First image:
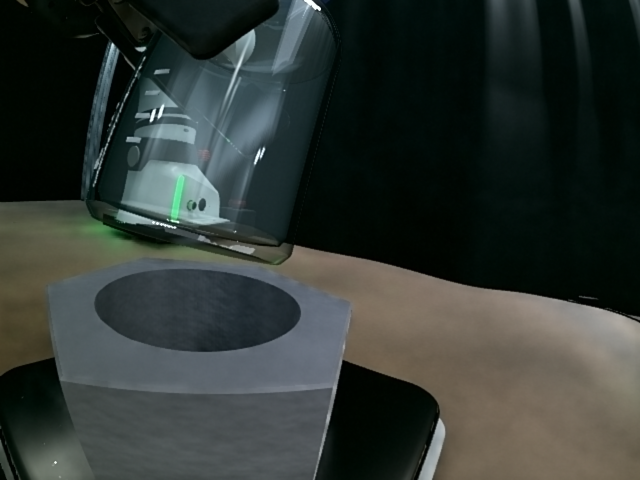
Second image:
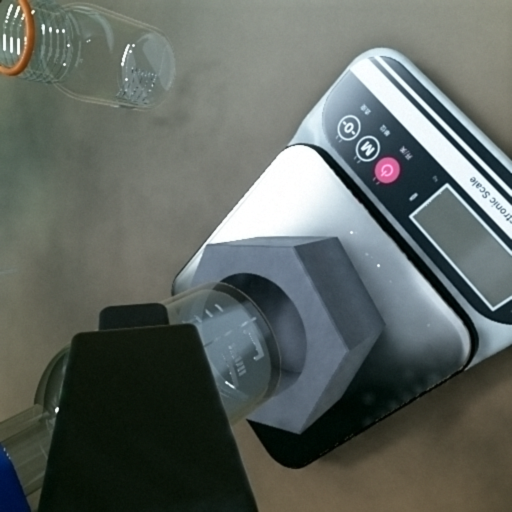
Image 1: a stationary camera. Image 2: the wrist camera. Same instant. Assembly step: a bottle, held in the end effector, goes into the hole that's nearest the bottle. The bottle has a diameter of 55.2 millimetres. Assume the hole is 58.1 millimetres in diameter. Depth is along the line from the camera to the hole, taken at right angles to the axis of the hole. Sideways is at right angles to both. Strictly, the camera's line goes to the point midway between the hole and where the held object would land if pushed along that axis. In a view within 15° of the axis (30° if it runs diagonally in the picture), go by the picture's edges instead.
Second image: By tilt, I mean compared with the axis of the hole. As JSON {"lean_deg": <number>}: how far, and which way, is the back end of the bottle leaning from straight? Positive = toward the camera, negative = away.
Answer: {"lean_deg": -13.2}
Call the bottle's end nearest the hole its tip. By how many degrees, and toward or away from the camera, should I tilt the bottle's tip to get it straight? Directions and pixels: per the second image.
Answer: 13.2 degrees, away from the camera.
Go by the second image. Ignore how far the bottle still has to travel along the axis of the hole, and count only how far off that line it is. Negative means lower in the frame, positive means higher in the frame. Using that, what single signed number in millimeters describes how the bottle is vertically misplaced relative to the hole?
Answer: +0.7 mm
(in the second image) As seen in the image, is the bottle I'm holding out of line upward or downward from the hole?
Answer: upward
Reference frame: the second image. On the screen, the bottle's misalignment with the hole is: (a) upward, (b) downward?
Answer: (a) upward
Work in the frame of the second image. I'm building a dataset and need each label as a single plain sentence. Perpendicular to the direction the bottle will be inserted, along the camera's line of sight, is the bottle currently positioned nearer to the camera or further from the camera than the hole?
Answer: It is positioned nearer to the camera.
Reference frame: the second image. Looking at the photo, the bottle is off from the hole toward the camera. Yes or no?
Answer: Yes
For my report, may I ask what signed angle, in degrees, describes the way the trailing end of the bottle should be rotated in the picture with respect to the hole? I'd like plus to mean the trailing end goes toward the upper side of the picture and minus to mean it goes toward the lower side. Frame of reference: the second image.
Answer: +4.5°
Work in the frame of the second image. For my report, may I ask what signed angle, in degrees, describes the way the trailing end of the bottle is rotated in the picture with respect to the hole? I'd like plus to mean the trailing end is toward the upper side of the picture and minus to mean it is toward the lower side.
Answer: -4.5°
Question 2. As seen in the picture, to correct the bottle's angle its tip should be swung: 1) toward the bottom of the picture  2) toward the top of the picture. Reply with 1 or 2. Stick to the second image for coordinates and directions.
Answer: 1
